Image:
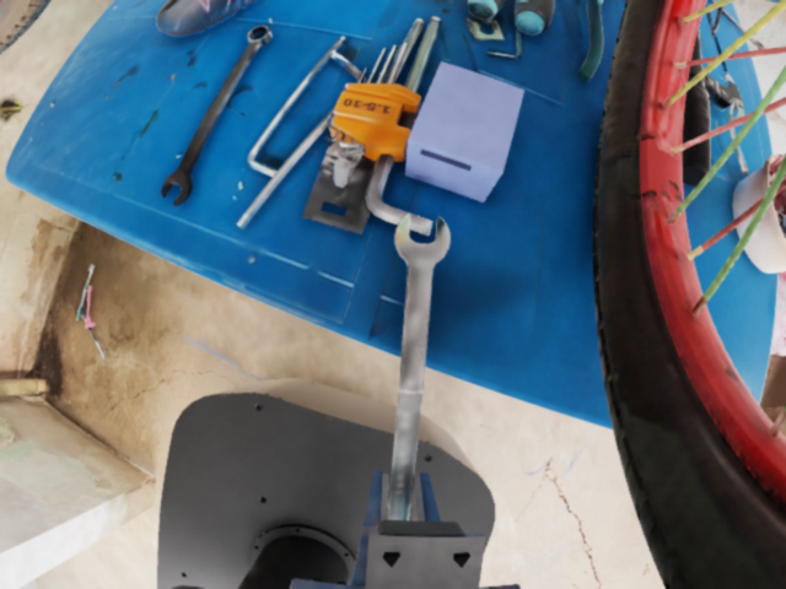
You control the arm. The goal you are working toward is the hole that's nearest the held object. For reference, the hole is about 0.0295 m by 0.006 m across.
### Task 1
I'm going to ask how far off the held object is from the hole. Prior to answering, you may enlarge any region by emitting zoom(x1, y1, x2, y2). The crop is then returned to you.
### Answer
zoom(220, 80, 610, 470)
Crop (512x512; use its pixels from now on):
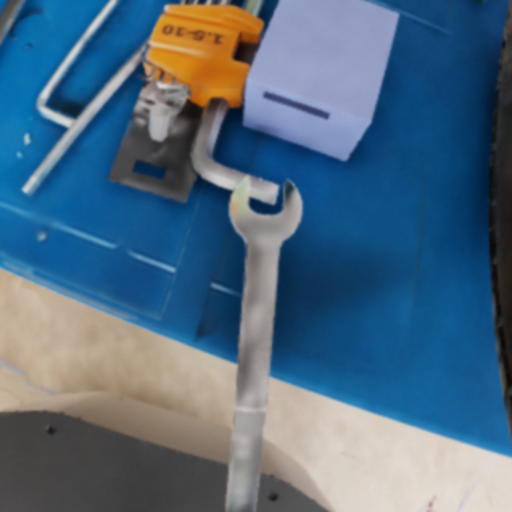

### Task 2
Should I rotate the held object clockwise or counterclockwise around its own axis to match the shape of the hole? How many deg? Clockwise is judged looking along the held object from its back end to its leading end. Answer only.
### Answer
counterclockwise, 2 deg

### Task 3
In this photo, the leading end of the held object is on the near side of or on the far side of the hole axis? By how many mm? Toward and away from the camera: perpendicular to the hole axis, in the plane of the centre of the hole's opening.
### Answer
near side, 2 mm

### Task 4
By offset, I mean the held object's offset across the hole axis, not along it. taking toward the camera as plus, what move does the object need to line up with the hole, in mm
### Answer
-2 mm

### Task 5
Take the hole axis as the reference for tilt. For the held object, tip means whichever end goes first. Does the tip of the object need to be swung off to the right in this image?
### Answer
Yes.

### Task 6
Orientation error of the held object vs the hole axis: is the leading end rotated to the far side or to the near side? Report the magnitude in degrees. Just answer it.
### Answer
near side, 3 deg

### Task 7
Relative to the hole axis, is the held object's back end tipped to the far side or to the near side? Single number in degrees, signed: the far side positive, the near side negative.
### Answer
3
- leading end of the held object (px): (267, 178)
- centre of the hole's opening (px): (295, 105)
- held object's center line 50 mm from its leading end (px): (258, 307)
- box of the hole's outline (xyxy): [261, 90, 330, 119]
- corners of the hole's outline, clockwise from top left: (262, 90), (330, 113), (327, 119), (261, 97)
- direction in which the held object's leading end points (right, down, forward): [0.08, -0.99, 0.08]
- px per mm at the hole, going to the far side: 1.2
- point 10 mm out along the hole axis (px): (288, 124)
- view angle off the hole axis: 61 deg
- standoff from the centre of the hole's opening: 36 mm
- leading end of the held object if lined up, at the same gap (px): (268, 180)
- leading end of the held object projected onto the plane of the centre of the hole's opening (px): (295, 101)
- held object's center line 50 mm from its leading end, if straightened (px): (224, 299)
